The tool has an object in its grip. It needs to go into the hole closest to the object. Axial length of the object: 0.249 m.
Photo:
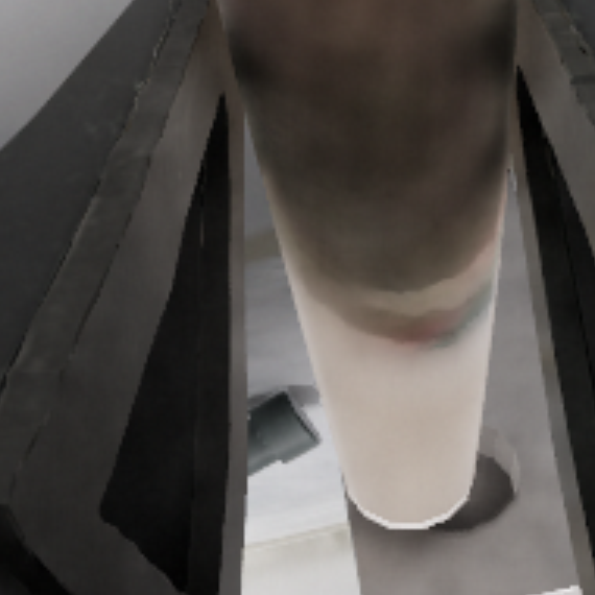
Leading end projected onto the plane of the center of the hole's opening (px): (410, 481)
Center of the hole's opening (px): (453, 474)
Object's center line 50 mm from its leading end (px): (395, 401)
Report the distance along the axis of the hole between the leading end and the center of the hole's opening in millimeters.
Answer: Hard to tell when looking along the axis: about 0 to 16 mm. A side view would settle it.
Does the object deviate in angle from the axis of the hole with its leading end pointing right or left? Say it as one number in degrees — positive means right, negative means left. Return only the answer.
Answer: 0
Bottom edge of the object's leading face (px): (410, 530)
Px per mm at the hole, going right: 4.9
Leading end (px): (409, 473)
